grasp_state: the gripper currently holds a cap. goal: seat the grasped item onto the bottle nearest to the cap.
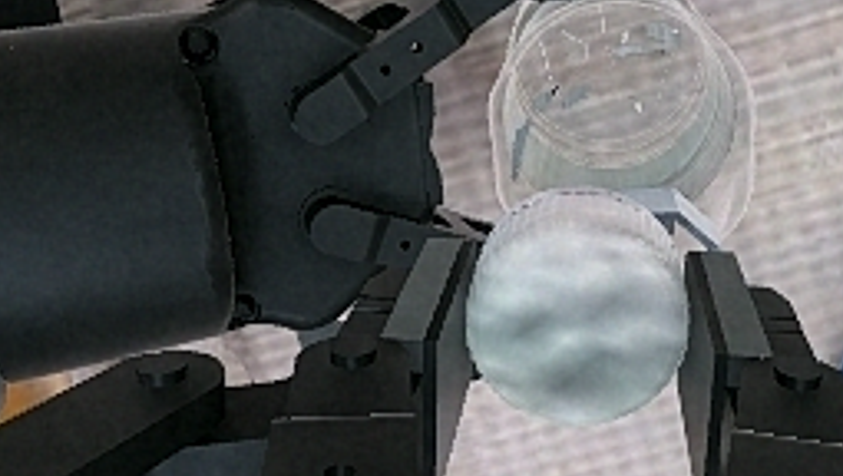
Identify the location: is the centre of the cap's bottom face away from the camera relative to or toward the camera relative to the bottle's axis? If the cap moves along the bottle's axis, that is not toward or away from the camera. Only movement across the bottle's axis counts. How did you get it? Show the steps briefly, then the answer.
Leading end at (579, 282), bottle at (649, 285)
Gap along the axis ≈ 5.6 mm
Pushed straight on, it lands at (579, 268)
Its miss has a component of 23.6 px toward the camera
Scale that way ≈ 5.86 px/mm
Offset = 23.6 / 5.86 = 4.0 mm
So: toward

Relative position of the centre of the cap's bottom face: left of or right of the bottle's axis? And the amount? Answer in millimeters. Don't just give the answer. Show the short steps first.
Leading end at (579, 282), bottle at (649, 285)
Gap along the axis ≈ 5.6 mm
Pushed straight on, it lands at (579, 268)
Its miss has a component of 67.9 px left
Scale that way ≈ 6.31 px/mm
Offset = 67.9 / 6.31 = 10.8 mm
So: left, 10.8 mm

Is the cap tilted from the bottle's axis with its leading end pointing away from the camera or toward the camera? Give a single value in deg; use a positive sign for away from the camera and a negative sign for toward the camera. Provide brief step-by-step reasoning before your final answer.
If it were straight, the cap would be seen about 23° from end-on
It's seen about 23° from end-on
Its back end leans 23 - 23 = 0°
So: 0

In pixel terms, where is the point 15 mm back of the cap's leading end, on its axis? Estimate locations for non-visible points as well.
(577, 324)

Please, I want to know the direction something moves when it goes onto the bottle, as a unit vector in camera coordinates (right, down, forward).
[0.00, -0.28, 0.96]

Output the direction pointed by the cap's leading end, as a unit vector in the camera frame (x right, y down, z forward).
[0.02, -0.29, 0.96]

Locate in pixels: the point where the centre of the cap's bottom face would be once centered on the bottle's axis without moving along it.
(651, 299)
